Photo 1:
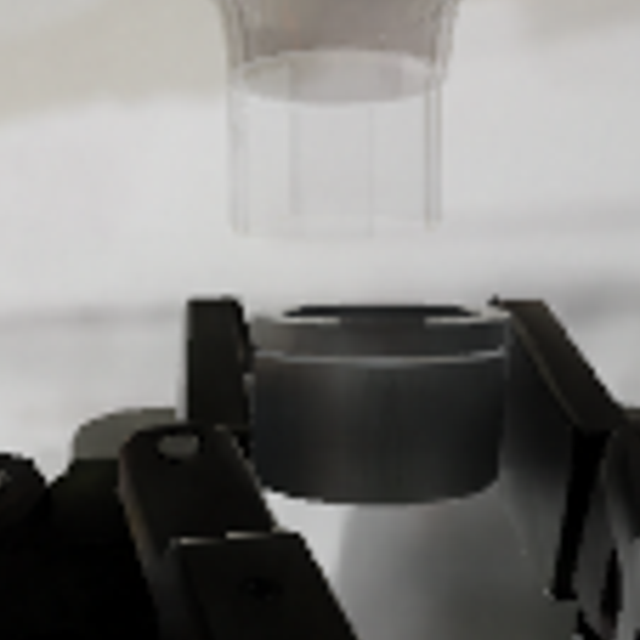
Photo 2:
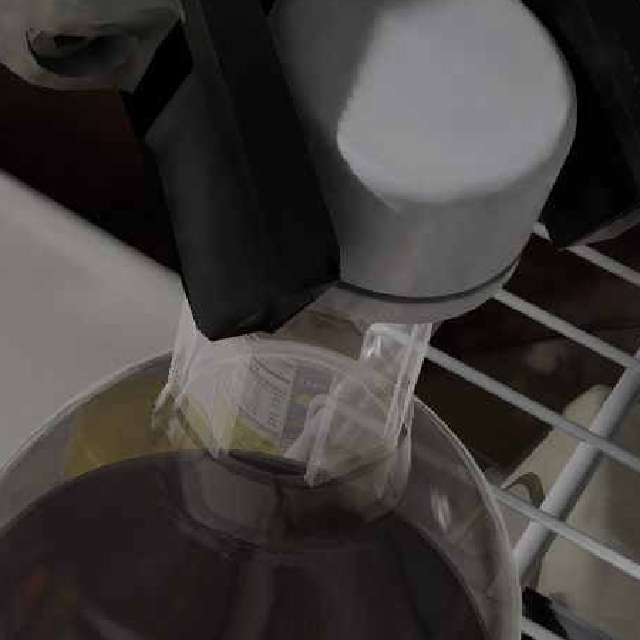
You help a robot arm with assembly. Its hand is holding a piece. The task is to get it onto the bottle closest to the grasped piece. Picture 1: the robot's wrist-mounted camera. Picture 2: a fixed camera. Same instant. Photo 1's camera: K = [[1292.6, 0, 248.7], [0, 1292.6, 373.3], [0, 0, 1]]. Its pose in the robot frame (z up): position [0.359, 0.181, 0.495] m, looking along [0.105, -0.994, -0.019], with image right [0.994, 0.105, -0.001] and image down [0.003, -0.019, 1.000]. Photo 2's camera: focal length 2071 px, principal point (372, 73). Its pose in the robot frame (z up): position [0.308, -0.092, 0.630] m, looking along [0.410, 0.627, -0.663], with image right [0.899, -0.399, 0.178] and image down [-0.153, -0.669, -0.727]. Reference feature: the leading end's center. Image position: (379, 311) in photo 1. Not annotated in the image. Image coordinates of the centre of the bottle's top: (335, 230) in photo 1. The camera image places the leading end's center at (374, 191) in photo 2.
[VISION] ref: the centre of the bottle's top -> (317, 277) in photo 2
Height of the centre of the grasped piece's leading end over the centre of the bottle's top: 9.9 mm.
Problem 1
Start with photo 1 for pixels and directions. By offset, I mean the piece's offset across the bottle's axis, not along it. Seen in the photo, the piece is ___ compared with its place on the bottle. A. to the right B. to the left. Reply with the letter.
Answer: A
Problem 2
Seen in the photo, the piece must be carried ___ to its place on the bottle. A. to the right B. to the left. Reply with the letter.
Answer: B
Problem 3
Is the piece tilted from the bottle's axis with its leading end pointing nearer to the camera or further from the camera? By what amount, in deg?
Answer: nearer, 8.2°
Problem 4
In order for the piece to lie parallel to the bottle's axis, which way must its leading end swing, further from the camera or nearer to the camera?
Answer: further
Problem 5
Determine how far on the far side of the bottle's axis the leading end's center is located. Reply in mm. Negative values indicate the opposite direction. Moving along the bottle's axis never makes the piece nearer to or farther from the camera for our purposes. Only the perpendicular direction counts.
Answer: -0.5
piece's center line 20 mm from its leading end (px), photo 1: (378, 476)
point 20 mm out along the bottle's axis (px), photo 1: (335, 396)
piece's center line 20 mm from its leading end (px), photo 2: (429, 63)
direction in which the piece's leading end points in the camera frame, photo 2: [-0.26, 0.63, 0.73]
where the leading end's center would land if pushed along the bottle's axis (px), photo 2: (357, 257)
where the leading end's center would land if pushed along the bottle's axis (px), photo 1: (379, 229)
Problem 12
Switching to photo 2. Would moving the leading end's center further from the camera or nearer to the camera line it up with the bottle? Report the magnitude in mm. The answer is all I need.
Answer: nearer, 4.1 mm
